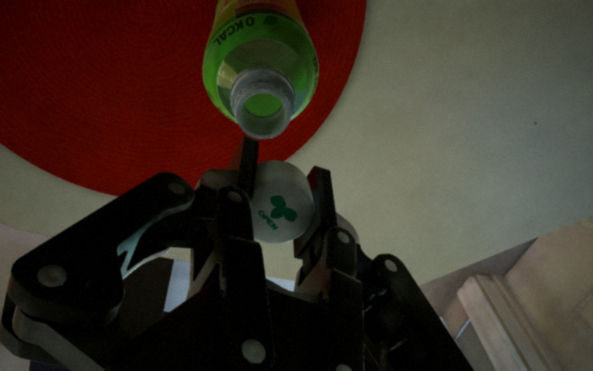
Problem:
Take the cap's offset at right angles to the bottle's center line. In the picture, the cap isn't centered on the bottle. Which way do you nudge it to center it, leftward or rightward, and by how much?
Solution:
Leftward, 2.0 mm
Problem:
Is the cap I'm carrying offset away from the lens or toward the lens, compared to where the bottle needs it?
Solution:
It's offset away from the lens.
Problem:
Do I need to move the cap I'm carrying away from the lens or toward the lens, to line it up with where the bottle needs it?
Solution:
I need to move it toward the lens.
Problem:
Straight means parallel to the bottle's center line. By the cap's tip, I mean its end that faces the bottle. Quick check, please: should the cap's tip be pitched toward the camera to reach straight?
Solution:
Yes
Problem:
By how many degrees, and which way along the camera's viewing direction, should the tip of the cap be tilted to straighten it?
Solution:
3° toward the camera
